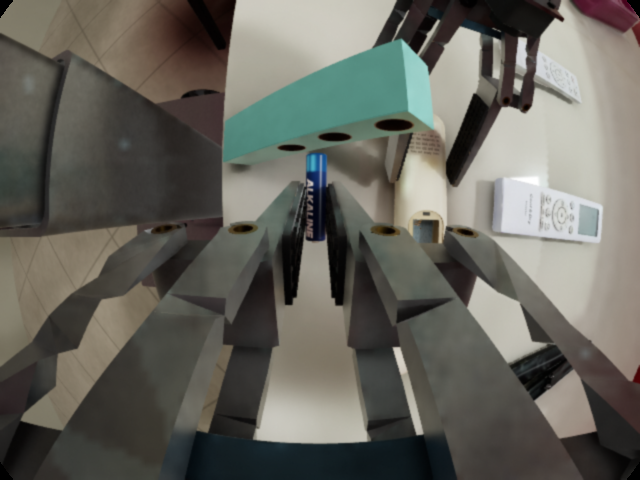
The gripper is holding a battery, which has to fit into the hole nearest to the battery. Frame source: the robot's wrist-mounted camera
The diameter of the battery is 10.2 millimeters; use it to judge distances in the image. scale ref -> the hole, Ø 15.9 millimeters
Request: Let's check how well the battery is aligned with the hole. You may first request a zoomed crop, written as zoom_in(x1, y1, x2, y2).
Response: zoom_in(250, 120, 360, 230)
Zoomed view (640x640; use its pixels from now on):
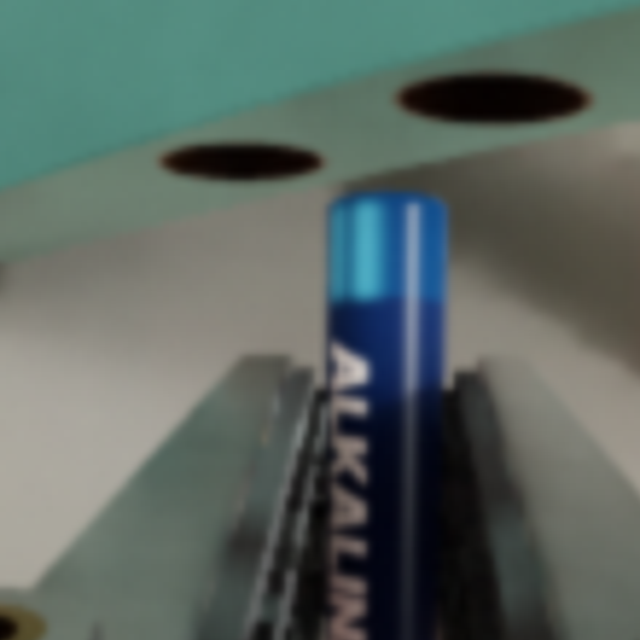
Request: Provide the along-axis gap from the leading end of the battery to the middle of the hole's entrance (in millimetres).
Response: 8 mm
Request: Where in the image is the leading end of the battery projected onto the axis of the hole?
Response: (493, 194)
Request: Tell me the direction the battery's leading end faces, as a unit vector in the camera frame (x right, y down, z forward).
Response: [0.01, -0.99, -0.12]
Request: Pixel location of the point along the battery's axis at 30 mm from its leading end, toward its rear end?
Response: (383, 546)
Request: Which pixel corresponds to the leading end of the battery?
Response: (388, 200)
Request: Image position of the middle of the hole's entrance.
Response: (493, 100)
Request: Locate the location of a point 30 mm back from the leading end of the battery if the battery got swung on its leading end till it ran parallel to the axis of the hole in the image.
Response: (386, 546)
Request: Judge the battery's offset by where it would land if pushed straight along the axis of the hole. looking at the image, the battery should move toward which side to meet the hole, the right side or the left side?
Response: the right side
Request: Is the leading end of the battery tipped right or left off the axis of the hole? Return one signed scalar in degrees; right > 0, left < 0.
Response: +0.5
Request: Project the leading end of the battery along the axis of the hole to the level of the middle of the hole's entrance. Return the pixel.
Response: (388, 107)
